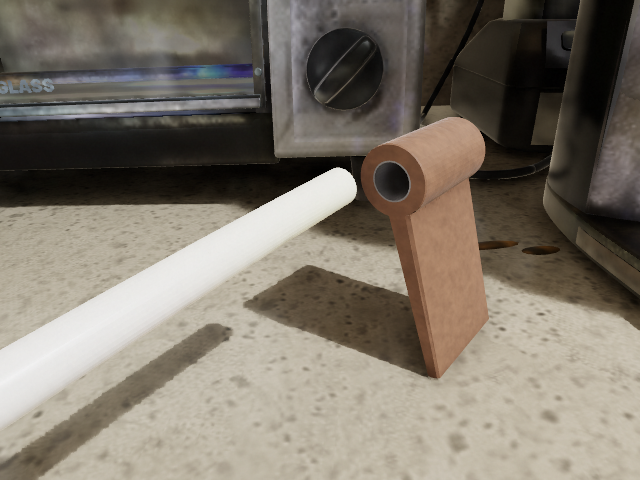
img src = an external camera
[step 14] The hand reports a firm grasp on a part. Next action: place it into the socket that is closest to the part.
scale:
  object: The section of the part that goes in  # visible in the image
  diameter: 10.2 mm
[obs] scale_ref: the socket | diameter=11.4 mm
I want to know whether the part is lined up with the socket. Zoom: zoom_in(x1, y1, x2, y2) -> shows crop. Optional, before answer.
zoom_in(250, 60, 450, 260)
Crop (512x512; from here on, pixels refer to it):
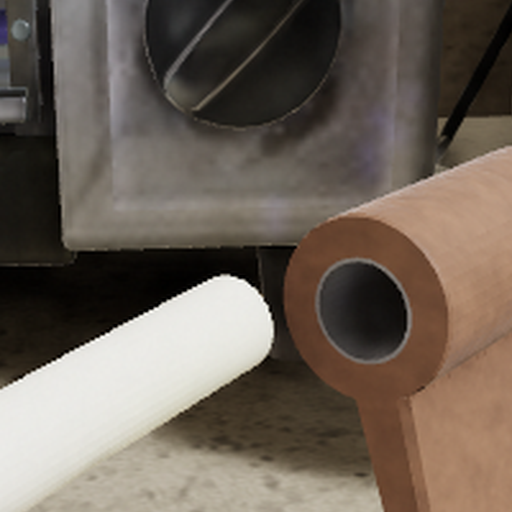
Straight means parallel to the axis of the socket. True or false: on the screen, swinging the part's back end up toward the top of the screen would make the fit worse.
False
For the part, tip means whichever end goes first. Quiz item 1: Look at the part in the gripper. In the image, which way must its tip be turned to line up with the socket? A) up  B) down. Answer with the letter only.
B
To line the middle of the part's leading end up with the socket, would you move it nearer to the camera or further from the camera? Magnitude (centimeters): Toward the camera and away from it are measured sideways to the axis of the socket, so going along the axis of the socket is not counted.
0.39 cm nearer
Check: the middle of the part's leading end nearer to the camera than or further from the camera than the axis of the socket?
Further
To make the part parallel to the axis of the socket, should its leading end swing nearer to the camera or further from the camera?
Further
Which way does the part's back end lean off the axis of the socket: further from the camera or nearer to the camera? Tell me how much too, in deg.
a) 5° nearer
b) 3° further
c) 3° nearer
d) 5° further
b
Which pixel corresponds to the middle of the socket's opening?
(362, 311)
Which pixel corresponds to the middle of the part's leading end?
(243, 316)
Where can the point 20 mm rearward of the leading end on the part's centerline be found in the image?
(116, 388)
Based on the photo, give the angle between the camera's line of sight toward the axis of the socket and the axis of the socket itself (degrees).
36
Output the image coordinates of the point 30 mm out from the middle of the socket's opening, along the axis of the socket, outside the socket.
(193, 399)
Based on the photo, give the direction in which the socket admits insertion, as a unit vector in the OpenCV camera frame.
[0.63, -0.36, 0.69]
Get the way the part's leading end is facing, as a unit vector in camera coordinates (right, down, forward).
[0.64, -0.42, 0.65]
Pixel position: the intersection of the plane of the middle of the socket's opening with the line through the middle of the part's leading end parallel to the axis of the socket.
(316, 282)
